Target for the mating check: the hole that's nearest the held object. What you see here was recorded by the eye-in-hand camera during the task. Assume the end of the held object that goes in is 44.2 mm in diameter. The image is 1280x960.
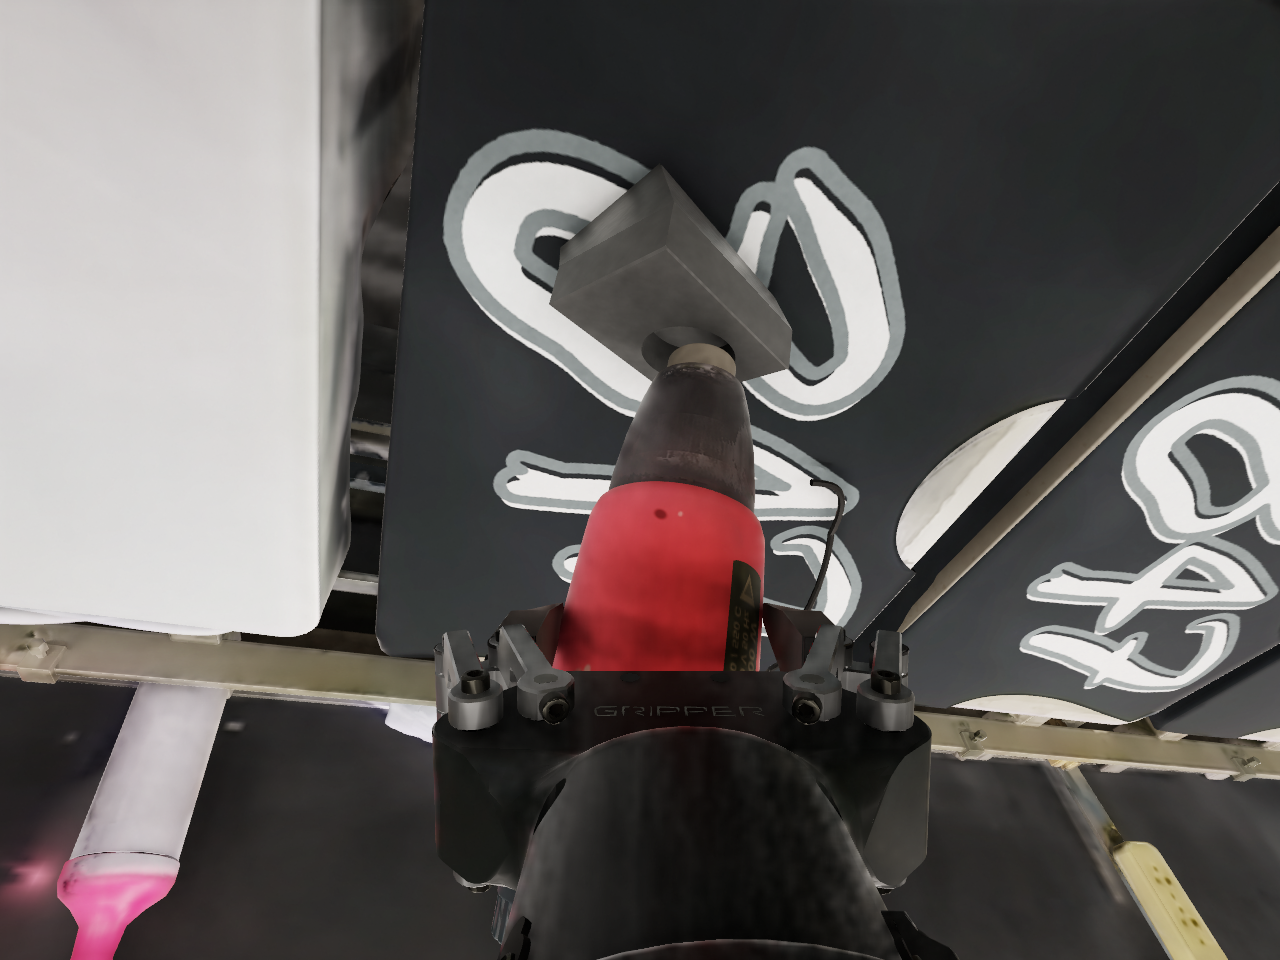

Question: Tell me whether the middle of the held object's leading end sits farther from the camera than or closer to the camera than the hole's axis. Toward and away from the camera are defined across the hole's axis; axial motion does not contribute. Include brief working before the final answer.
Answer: Leading end at [702, 365], hole at [687, 355]
Gap along the axis ≈ 10.1 mm
Pushed straight in, it lands at [704, 347]
Its miss has a component of 10.7 px closer to the camera
Scale that way ≈ 1.18 px/mm
Offset = 10.7 / 1.18 = 9.1 mm
=> Closer

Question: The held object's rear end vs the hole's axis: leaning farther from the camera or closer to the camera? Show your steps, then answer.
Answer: Leading end at [702, 365]
50 mm back along its center line: [687, 455]
If it were straight, that would be at [687, 461]
The difference has a component of 5.5 px closer to the camera
At about 0.94 px/mm, that's 5.5 / 0.94 = 5.9 mm
Its rear end leans asin(5.9 / 50) = 7° that way, so its leading end points farther from the camera
=> Closer

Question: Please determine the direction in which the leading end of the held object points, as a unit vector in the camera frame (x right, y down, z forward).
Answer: [0.17, -0.87, 0.47]
